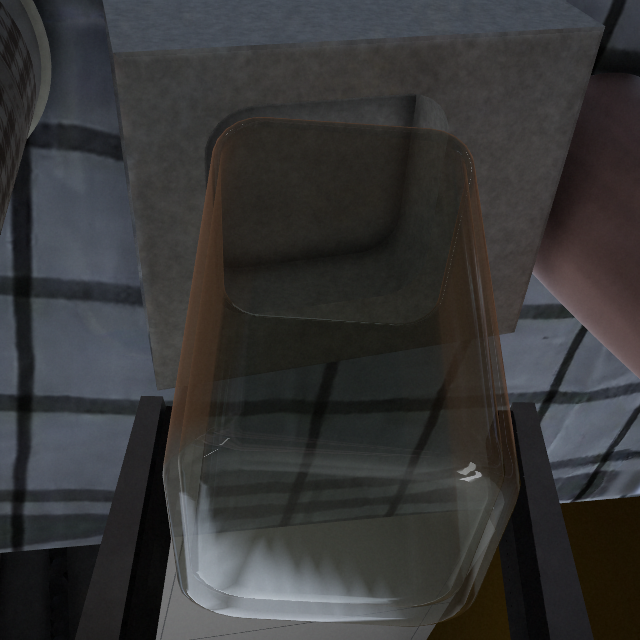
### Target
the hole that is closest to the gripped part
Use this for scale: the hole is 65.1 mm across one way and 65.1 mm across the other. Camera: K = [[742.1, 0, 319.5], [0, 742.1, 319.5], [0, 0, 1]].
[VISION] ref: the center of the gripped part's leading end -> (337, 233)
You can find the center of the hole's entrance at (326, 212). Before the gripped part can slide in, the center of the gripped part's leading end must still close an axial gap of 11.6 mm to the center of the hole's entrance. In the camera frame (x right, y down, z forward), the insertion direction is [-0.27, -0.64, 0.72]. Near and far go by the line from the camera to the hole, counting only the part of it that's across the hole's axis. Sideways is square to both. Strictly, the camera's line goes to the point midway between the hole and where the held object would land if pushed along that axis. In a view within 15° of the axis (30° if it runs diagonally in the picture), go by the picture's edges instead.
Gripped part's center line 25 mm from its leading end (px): (336, 295)
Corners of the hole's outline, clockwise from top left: (201, 109), (456, 90), (420, 290), (213, 320)
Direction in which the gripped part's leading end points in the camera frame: [0.02, -0.68, 0.74]
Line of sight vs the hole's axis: 37°
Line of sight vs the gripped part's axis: 36°
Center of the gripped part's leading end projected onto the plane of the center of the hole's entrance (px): (324, 209)
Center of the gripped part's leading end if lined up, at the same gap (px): (339, 236)
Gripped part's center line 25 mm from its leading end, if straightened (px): (368, 291)
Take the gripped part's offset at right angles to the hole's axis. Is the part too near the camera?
Yes
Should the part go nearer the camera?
No
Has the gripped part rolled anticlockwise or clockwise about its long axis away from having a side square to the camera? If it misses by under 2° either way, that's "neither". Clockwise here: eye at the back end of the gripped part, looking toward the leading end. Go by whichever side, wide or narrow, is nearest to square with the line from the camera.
Clockwise
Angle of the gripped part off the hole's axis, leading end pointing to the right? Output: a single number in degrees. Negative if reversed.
16
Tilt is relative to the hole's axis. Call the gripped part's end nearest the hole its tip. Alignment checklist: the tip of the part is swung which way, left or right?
right
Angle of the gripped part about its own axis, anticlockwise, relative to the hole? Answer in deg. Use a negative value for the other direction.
0
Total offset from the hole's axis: 1 mm
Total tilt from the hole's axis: 17°
